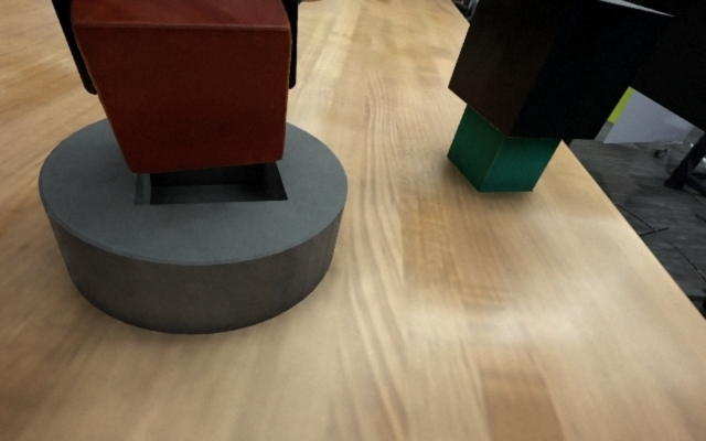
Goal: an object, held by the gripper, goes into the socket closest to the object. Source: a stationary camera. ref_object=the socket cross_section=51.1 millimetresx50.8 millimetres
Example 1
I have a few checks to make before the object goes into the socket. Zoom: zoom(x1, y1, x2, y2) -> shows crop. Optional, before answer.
zoom(90, 0, 390, 300)
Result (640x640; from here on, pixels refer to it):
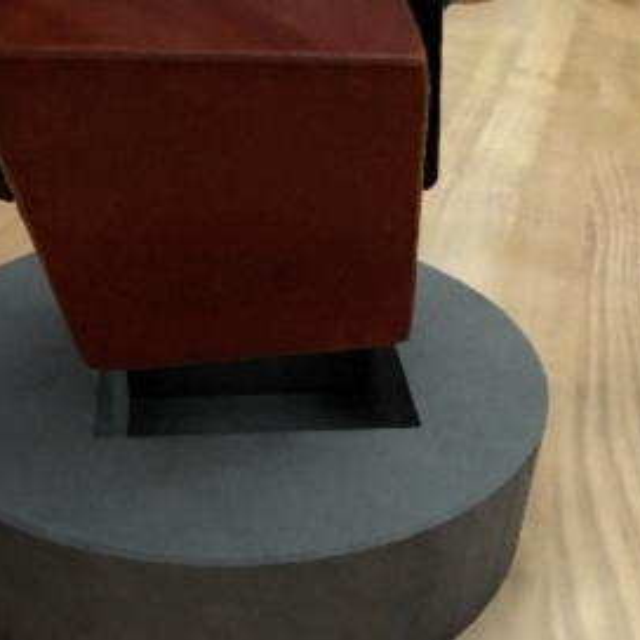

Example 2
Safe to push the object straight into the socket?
Not yet. Swing the object's rear end 4° right and 16° to the far side, pivoting on its lower end. Roll it 3° clockwise, as seen from its rear end. Move the object 2.2 mm right and 4.4 mm to the near side. Then guide it straight in.

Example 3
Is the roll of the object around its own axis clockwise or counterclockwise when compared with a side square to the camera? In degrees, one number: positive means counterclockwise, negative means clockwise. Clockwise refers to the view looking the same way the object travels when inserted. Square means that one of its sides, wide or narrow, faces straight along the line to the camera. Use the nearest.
1
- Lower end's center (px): (241, 254)
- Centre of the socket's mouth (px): (258, 348)
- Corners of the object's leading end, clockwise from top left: (80, 168), (359, 161), (412, 346), (84, 378)
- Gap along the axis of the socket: 16.4 mm
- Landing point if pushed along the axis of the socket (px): (245, 336)
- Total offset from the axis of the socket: 5.0 mm
